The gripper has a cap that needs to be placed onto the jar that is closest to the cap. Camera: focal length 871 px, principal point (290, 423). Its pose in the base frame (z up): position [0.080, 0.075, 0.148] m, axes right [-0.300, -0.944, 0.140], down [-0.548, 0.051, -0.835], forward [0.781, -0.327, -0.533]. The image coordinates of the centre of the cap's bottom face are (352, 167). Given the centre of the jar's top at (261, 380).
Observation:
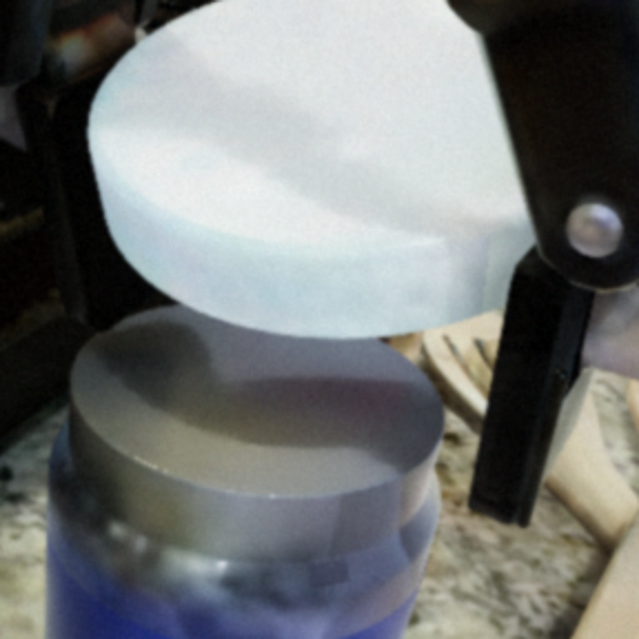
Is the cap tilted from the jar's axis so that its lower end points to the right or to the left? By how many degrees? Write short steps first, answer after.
Lower end at (352, 167)
10 mm back along its center line: (351, 96)
If it were straight, that would be at (367, 88)
The difference has a component of 14.2 px to the left
At about 8.03 px/mm, that's 14.2 / 8.03 = 1.8 mm
Its back end leans asin(1.8 / 10) = 10° that way, so its lower end points to the right
=> Right, 10°

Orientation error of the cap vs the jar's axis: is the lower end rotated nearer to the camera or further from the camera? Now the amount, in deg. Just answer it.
Further, 18°

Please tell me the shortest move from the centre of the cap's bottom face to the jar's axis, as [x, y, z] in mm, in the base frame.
[5.1, 6.6, 0.0]

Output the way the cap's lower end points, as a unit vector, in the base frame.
[0.22, -0.28, -0.94]

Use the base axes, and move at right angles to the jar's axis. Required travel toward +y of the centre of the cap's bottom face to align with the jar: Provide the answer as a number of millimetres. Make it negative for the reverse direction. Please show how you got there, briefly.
Move to the right ≈ -8.0 mm, along [-0.37, -0.93, 0.00]
Move further from the camera ≈ 2.3 mm, along [0.93, -0.37, 0.00]
y: -8.0 × -0.93 + 2.3 × -0.37 = 6.6 mm
=> 6.6

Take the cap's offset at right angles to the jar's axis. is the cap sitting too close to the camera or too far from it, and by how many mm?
too close to the camera, 2.3 mm

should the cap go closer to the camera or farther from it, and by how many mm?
farther from the camera, 2.3 mm

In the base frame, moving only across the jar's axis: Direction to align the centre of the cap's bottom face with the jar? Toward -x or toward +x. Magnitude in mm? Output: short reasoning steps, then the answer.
Move to the right ≈ -8.0 mm, along [-0.37, -0.93, 0.00]
Move further from the camera ≈ 2.3 mm, along [0.93, -0.37, 0.00]
x: -8.0 × -0.37 + 2.3 × 0.93 = 5.1 mm
=> +x, 5.1 mm
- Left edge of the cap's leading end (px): (111, 165)
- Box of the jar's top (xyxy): [70, 299, 446, 495]
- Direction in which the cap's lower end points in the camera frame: [0.07, 0.65, 0.76]
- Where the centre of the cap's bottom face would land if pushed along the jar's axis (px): (311, 396)
